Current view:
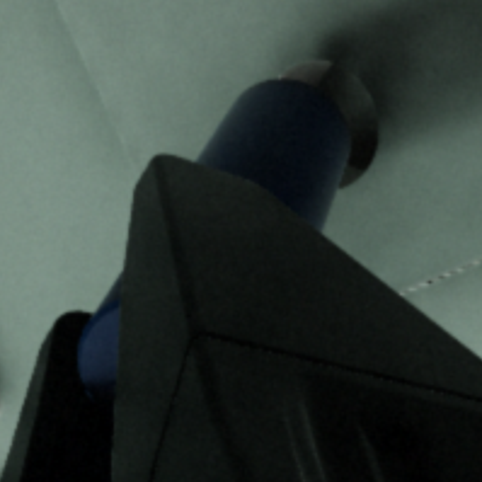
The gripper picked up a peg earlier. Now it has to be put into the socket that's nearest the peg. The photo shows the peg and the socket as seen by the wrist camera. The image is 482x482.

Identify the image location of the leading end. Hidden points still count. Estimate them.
(288, 137)
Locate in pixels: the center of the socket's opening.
(319, 126)
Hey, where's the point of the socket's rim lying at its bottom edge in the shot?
(338, 188)
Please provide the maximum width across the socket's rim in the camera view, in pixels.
130 px
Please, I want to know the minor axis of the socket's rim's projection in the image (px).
112 px
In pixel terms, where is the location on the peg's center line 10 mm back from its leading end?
(270, 172)
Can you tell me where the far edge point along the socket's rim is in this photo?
(266, 142)
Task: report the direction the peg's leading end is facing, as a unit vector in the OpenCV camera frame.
[0.14, -0.43, 0.89]
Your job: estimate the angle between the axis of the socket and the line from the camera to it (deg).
30°
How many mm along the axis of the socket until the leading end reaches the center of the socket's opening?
8 mm
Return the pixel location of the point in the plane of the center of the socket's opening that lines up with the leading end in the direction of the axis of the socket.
(319, 127)
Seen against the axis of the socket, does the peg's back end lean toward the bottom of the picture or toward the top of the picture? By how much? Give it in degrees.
down, 19°
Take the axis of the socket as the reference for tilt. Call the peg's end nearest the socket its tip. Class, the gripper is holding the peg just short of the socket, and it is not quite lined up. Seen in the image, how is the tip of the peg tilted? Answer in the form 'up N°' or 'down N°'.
up 19°
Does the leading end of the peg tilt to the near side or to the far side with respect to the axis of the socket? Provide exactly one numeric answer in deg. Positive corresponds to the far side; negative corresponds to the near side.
13
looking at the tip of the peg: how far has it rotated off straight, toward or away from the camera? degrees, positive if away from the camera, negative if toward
+13°
